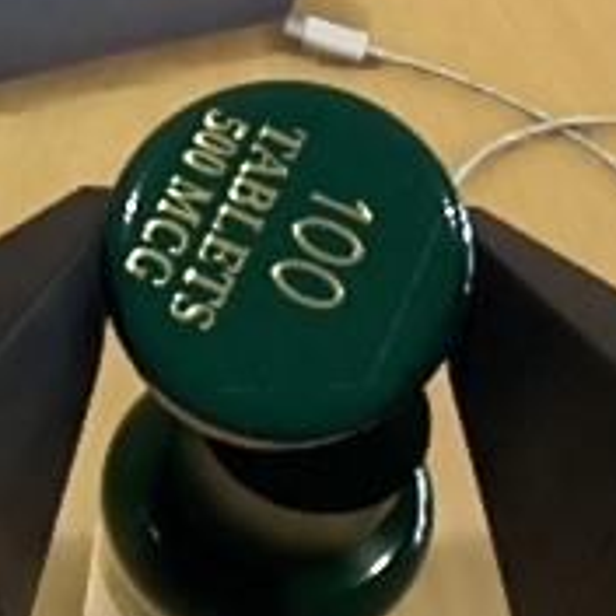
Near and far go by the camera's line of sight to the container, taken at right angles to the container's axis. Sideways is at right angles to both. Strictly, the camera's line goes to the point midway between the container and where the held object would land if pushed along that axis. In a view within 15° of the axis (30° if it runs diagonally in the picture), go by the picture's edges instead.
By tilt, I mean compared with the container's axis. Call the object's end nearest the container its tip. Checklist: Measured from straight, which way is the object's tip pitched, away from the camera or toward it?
The tip is pitched 26° away from the camera.

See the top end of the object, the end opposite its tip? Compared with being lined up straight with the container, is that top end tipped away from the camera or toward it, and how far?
Toward the camera, 26 degrees.

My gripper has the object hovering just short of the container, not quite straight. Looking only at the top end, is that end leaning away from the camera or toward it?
Toward the camera.

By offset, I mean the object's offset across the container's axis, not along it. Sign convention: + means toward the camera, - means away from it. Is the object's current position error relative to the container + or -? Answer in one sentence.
The error is -.

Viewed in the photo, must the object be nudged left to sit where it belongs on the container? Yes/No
No

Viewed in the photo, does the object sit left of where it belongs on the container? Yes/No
Yes
